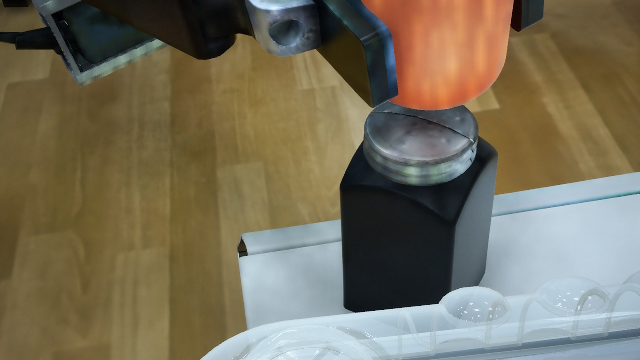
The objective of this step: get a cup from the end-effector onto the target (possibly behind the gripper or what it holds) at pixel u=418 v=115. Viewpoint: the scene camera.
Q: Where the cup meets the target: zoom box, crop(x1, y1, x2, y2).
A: crop(260, 0, 530, 270)
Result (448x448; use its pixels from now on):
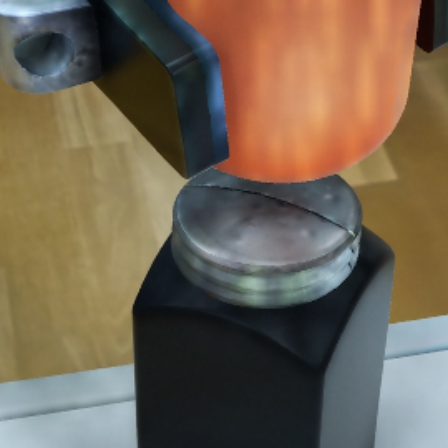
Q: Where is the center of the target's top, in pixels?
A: (263, 191)
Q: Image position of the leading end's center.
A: (273, 70)
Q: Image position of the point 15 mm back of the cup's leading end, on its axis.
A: (284, 9)
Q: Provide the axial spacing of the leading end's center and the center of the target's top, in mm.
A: 23.4 mm
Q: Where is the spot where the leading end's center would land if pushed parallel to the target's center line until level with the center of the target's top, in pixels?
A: (272, 195)
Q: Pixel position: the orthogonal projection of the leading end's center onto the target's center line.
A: (263, 66)
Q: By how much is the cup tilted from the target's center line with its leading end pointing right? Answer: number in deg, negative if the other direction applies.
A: -6
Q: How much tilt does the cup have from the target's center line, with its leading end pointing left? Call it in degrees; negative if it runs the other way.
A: +6
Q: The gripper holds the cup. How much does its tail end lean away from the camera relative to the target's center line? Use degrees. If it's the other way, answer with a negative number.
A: -23
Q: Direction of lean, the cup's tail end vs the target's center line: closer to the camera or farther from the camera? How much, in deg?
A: closer, 23°
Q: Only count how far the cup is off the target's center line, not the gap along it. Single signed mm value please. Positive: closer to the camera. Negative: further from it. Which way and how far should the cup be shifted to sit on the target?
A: -1.1
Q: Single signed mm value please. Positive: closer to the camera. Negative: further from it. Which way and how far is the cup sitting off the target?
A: 1.1
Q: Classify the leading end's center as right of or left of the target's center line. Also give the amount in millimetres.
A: right, 1.5 mm
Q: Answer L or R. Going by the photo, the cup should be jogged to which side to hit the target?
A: L
